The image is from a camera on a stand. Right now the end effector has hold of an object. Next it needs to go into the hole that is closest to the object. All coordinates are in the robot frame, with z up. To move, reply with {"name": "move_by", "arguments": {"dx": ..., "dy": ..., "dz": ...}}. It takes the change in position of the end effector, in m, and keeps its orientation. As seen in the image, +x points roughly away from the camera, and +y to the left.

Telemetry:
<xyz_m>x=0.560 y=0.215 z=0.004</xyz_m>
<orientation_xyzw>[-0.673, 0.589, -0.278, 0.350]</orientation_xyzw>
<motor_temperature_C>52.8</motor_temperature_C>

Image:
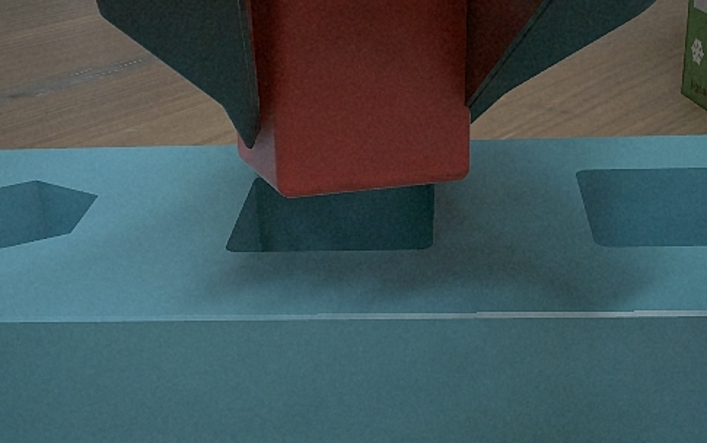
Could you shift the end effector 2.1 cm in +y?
{"name": "move_by", "arguments": {"dx": 0.000, "dy": 0.021, "dz": 0.000}}
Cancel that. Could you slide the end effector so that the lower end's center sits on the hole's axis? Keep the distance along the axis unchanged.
{"name": "move_by", "arguments": {"dx": -0.006, "dy": 0.003, "dz": 0.000}}
